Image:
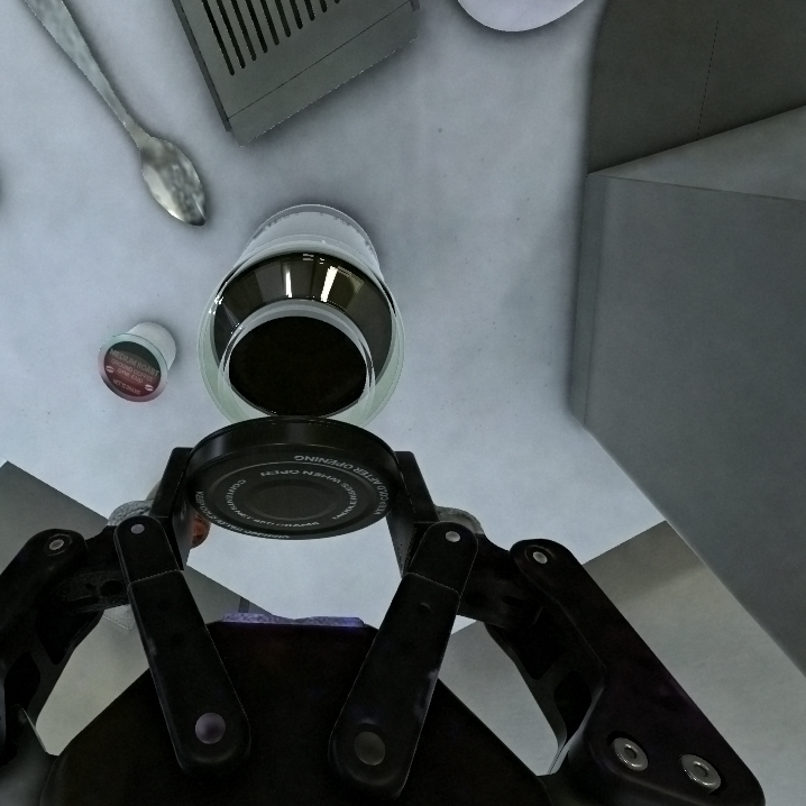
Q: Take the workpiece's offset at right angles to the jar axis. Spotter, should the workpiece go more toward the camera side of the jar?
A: Yes
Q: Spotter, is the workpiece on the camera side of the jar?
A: No
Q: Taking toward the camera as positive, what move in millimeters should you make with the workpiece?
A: 10 mm
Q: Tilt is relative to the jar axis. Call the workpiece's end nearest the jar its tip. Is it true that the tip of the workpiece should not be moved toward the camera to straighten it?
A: Yes
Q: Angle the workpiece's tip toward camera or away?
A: away
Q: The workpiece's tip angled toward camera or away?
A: toward
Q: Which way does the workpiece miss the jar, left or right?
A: right
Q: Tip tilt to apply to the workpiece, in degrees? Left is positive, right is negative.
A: -5°
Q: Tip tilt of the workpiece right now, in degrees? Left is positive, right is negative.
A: +5°
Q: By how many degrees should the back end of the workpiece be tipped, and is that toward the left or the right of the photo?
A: 5°, toward the left.
